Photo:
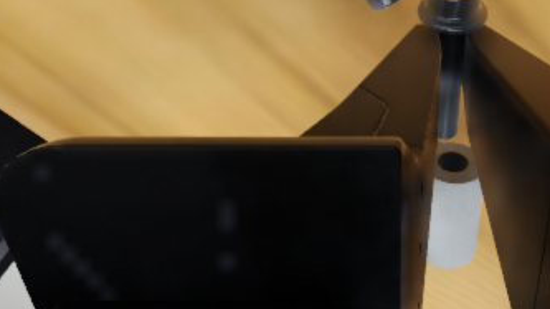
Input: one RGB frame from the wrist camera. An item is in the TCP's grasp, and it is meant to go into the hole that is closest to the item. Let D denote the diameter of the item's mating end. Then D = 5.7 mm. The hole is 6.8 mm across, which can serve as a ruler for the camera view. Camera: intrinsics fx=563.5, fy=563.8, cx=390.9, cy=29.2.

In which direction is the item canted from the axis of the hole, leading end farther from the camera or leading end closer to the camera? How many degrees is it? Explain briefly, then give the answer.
If it were straight, the item would be seen about 54° from end-on
It's seen about 45° from end-on
Its tail end leans 54 - 45 = 9° closer to the camera, so its leading end points farther from the camera
Final answer: Farther, 9°
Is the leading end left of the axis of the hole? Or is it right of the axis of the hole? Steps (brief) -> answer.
Leading end at (444, 130), hole at (452, 162)
Gap along the axis ≈ 8.0 mm
Pushed straight in, it lands at (441, 160)
Its miss has a component of 11.1 px left
Scale that way ≈ 4.55 px/mm
Offset = 11.1 / 4.55 = 2.4 mm
Final answer: Left
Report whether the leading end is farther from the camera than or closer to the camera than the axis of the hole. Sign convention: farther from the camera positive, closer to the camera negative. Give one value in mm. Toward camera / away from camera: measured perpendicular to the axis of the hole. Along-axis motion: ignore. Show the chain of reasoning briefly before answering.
Leading end at (444, 130), hole at (452, 162)
Gap along the axis ≈ 8.0 mm
Pushed straight in, it lands at (441, 160)
Its miss has a component of 0.3 px farther from the camera
Scale that way ≈ 2.88 px/mm
Offset = 0.3 / 2.88 = 0.1 mm
Final answer: 0.1
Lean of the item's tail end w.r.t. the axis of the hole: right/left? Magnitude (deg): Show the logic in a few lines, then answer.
Leading end at (444, 130)
30 mm back along its center line: (452, 15)
If it were straight, that would be at (454, 2)
The difference has a component of 0.4 px left
At about 5.33 px/mm, that's 0.4 / 5.33 = 0.1 mm
Its tail end leans asin(0.1 / 30) = 0° that way
Final answer: 0°
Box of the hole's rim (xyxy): [437, 152, 468, 172]
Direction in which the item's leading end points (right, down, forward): [0.00, 0.82, 0.58]
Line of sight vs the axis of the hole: 51°
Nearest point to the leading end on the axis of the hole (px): (455, 132)
